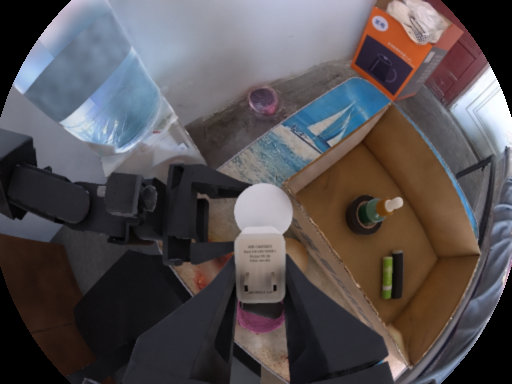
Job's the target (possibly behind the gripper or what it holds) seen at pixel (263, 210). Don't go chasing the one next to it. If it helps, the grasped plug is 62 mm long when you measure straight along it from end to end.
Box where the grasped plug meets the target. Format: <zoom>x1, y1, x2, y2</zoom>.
<zoom>90, 130, 340, 380</zoom>
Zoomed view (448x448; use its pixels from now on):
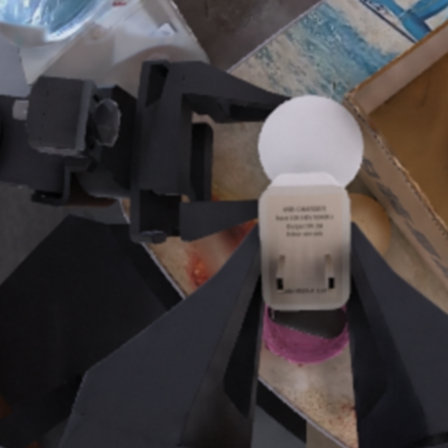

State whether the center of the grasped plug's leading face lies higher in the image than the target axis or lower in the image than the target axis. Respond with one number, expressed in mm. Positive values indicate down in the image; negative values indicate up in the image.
34

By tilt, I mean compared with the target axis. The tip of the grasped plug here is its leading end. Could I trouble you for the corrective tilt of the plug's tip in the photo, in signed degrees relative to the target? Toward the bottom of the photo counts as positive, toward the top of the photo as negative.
+9.4°

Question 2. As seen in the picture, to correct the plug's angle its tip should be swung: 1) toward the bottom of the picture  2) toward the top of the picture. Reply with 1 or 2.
1

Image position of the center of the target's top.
[311, 144]

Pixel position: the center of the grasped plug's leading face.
[305, 217]

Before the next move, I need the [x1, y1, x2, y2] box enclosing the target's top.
[259, 95, 362, 197]

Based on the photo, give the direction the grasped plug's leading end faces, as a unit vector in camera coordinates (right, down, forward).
[0.02, 0.11, 0.99]

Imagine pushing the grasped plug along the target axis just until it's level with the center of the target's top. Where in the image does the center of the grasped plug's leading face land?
[305, 216]
